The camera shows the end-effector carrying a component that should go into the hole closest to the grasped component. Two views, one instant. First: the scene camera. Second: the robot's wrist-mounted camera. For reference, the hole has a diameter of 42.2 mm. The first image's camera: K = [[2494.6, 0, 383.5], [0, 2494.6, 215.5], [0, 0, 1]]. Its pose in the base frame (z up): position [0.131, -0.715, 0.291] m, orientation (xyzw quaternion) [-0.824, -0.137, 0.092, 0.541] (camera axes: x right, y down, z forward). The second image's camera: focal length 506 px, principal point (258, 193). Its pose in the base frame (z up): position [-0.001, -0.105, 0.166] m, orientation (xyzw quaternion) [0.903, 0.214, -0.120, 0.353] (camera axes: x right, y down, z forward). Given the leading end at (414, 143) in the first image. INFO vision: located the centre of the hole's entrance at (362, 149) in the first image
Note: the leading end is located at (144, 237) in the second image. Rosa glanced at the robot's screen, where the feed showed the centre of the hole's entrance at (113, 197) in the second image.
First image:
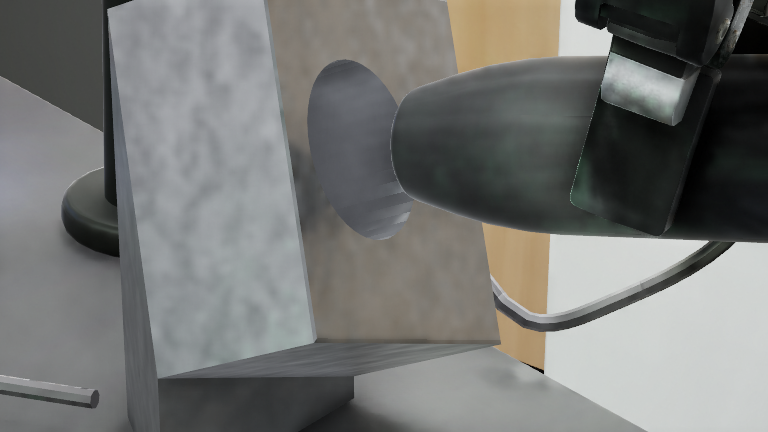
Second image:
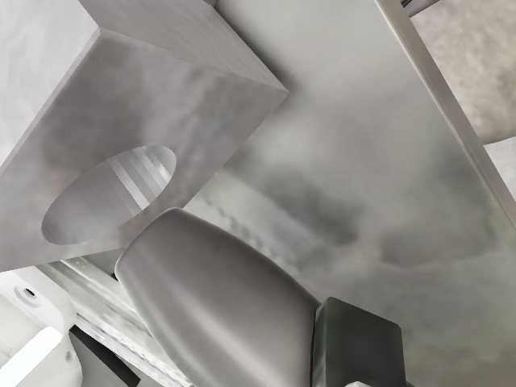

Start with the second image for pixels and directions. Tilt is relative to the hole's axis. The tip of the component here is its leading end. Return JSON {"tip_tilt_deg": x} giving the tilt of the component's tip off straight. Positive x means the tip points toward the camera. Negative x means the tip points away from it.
{"tip_tilt_deg": 8}

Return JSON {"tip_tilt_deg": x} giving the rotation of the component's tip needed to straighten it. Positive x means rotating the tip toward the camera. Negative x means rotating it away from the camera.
{"tip_tilt_deg": -8}

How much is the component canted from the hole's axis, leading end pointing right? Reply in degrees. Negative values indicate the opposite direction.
-11

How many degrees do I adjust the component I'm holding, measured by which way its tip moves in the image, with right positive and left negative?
11°

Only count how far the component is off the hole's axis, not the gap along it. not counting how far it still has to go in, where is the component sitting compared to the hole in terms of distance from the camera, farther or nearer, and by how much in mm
farther, 2.2 mm

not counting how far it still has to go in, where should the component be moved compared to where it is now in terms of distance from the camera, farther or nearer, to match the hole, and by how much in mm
nearer, 2.2 mm
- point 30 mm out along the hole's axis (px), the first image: (472, 119)
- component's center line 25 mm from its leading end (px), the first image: (513, 144)
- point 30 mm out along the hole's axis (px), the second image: (173, 281)
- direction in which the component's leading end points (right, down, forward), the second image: [-0.75, -0.66, 0.08]
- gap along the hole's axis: 14.4 mm
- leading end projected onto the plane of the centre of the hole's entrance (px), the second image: (117, 198)
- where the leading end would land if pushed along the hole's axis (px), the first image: (362, 158)
